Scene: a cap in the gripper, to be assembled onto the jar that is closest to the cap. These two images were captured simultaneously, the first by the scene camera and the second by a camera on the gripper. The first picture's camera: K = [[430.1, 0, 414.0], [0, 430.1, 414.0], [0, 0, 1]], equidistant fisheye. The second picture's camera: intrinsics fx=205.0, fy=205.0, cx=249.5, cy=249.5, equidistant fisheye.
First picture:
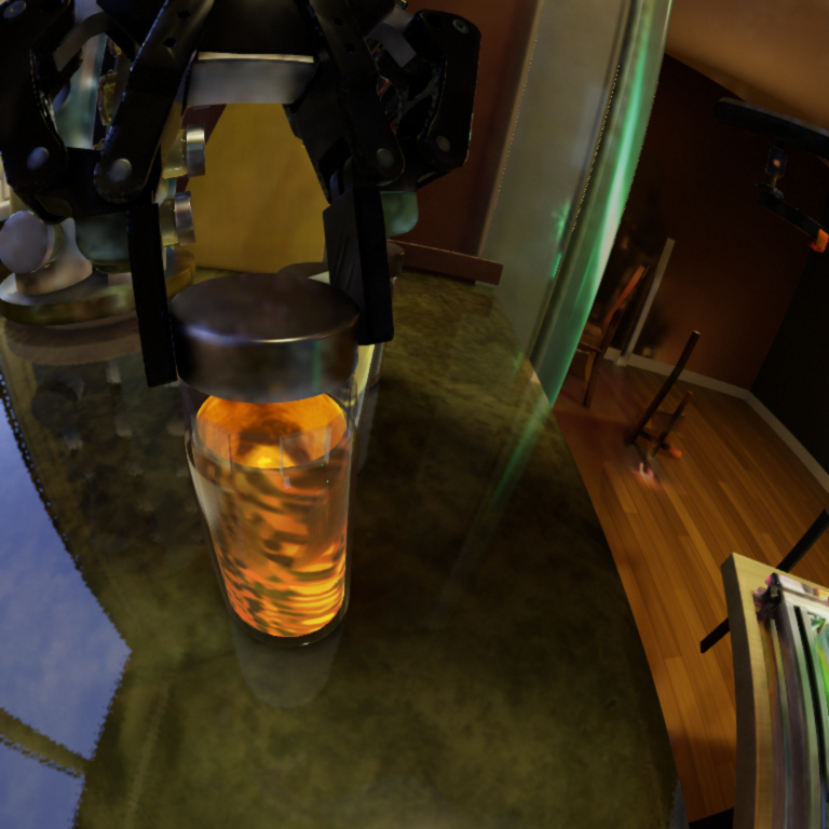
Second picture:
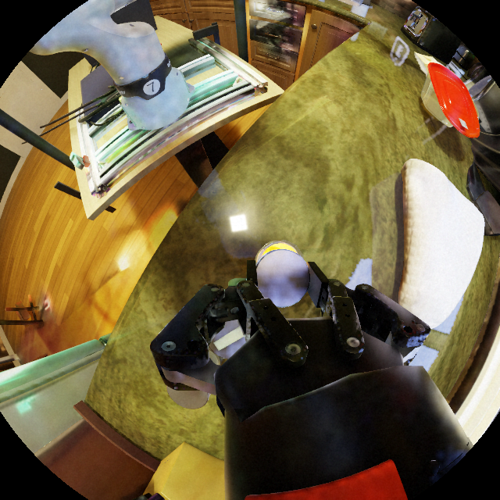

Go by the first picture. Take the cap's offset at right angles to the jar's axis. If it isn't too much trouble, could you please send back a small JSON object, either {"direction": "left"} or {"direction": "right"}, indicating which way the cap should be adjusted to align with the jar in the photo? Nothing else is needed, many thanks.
{"direction": "right"}
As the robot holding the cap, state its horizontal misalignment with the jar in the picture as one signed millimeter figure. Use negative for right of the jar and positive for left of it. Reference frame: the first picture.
+1.5 mm
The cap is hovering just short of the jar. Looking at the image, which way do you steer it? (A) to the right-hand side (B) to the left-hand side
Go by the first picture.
A
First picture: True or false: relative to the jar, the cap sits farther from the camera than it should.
True
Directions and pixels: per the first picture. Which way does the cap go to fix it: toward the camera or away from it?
Toward the camera, 11.4 mm.
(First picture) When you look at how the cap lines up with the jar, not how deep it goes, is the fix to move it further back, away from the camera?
No
